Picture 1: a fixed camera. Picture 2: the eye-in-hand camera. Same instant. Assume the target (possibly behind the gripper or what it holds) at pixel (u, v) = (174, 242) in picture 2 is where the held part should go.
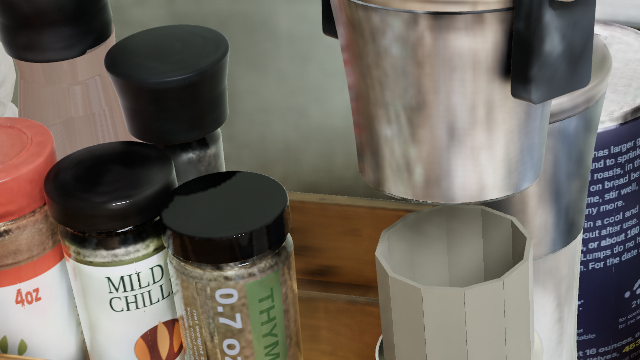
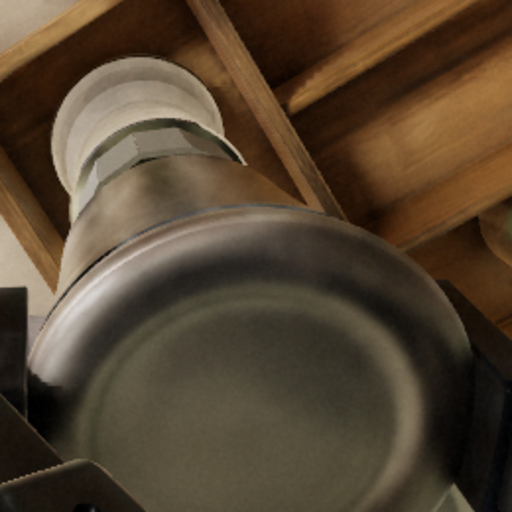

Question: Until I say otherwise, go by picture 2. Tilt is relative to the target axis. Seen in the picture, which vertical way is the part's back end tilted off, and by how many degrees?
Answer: Down, 7°
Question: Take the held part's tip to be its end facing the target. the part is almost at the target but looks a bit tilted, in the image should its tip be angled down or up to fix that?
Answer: its tip should be angled down.
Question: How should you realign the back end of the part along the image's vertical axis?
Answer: Tilt it up
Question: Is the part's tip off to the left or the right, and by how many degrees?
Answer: The left, 3°
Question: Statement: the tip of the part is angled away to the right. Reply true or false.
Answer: false
